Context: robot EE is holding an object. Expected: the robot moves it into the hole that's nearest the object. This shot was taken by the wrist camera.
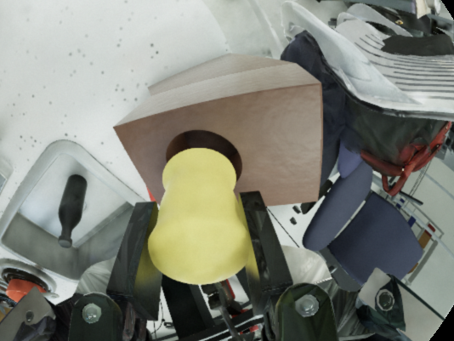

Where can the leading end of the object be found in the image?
(199, 180)
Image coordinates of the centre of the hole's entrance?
(202, 164)
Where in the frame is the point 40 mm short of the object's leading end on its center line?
(199, 253)
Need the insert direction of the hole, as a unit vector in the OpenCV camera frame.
[0.20, -0.60, 0.77]
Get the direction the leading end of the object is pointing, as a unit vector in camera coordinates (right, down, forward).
[-0.04, -0.49, 0.87]
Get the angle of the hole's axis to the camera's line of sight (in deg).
40.7 degrees
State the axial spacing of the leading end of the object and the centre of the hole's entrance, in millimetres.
6 mm
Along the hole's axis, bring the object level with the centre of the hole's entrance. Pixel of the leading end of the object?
(202, 172)
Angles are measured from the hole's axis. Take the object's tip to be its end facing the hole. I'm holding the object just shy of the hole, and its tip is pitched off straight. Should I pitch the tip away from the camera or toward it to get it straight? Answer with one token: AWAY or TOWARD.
TOWARD
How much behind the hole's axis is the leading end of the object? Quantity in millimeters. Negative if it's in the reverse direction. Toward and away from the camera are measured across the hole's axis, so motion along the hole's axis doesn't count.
5
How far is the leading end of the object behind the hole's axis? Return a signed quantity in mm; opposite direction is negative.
5
